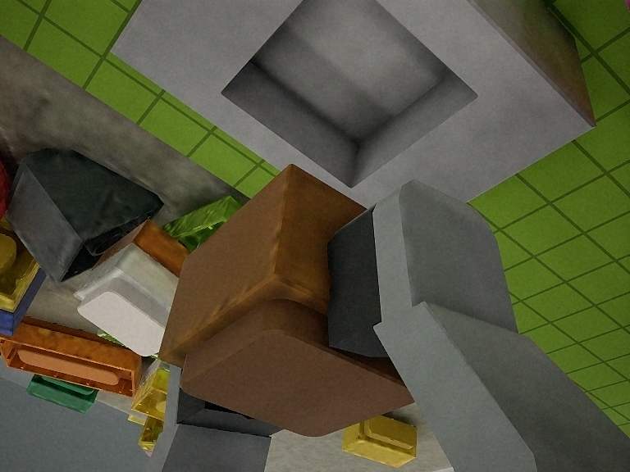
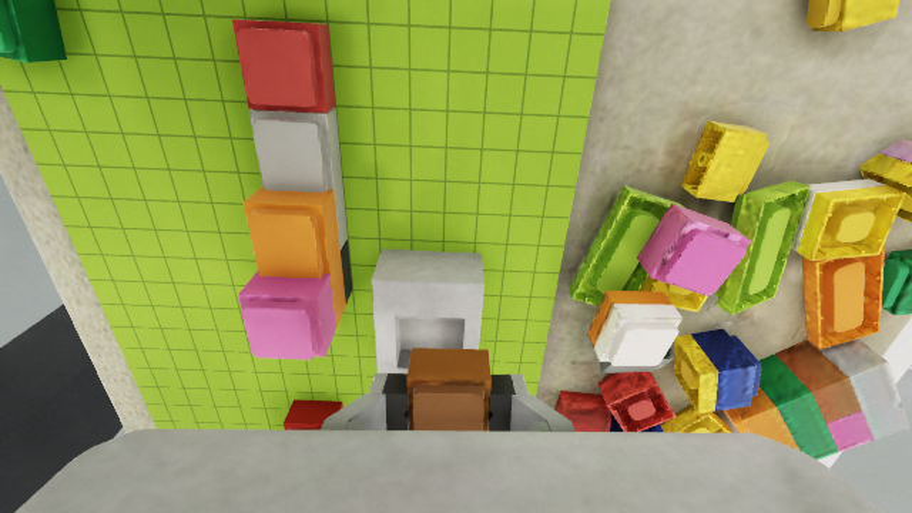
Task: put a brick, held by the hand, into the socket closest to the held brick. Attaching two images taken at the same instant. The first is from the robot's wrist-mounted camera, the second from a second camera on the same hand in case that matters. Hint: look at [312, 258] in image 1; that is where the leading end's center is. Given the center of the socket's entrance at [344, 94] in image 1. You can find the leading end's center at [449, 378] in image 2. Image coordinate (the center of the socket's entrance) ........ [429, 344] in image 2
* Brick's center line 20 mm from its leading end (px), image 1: [299, 368]
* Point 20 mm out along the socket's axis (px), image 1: [329, 168]
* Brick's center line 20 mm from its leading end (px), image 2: [448, 413]
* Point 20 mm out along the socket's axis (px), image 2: [426, 373]
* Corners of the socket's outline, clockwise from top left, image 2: [394, 315], [465, 318], [461, 370], [396, 368]
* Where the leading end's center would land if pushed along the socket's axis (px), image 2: [450, 334]
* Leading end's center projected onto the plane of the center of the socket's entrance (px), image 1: [334, 145]

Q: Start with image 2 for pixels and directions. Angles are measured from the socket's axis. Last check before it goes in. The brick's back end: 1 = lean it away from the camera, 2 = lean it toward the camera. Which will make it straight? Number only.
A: 1

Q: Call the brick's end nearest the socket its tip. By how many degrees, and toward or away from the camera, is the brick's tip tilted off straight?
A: 5 degrees, away from the camera.

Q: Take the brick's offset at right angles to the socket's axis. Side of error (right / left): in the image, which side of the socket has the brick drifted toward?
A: Right

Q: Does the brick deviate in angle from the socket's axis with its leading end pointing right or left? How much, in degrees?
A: 0°

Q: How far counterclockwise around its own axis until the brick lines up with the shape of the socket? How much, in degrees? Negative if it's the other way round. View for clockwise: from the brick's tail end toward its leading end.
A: -1

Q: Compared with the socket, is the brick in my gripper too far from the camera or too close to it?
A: It's too close to the camera.
